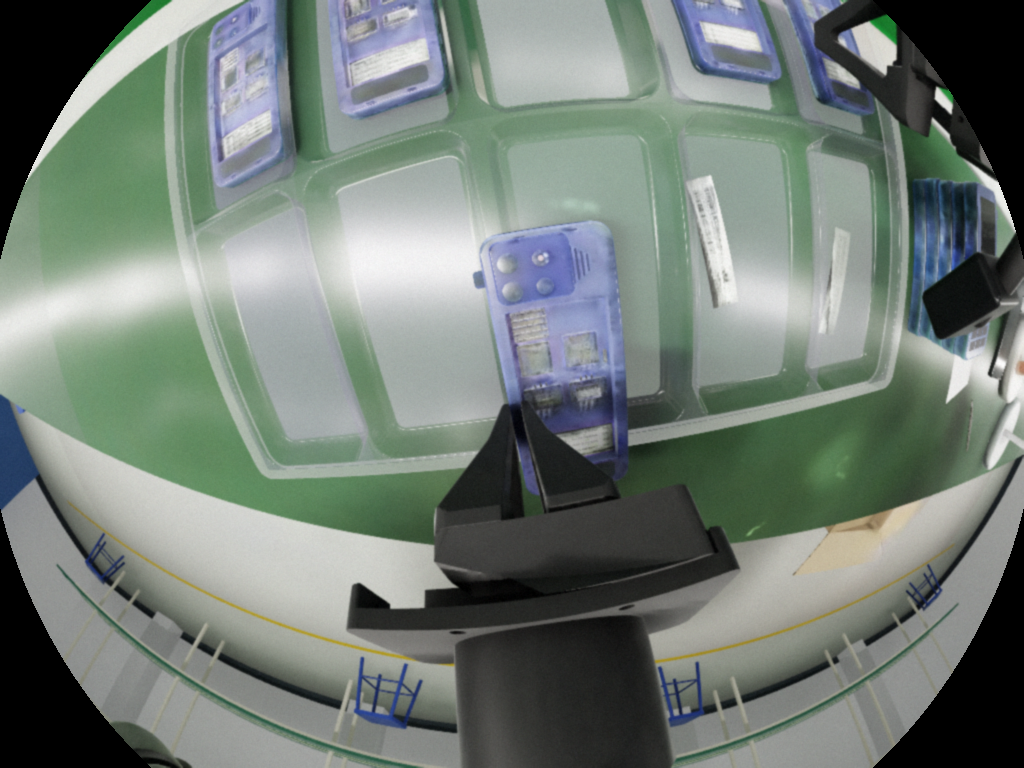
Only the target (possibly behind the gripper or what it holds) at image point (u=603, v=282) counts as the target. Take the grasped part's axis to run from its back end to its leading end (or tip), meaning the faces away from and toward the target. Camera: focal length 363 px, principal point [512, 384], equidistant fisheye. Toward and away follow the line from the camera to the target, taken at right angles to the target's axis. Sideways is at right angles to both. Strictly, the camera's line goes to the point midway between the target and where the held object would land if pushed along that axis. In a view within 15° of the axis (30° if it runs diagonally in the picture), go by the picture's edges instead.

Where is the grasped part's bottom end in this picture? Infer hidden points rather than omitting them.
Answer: [556, 367]
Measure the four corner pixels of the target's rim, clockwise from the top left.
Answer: [480, 122], [666, 108], [686, 420], [536, 444]
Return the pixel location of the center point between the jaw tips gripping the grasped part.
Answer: [516, 412]
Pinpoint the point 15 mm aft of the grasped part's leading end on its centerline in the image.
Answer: [562, 379]
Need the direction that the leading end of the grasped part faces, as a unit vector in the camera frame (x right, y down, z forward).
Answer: [-0.03, -0.40, 0.92]
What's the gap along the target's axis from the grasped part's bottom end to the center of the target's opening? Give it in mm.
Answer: Unclear when looking along the axis: probably 0 to 6 mm. A look from the side would settle it.
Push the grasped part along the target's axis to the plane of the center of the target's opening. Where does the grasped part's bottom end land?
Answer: [556, 365]
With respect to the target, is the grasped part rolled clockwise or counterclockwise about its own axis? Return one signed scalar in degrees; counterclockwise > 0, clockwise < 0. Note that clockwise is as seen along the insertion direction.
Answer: 0.6
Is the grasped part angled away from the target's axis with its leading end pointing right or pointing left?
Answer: left
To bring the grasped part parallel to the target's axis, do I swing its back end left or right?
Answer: left
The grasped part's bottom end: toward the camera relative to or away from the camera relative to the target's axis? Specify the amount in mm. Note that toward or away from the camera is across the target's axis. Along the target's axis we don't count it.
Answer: away, 23.4 mm
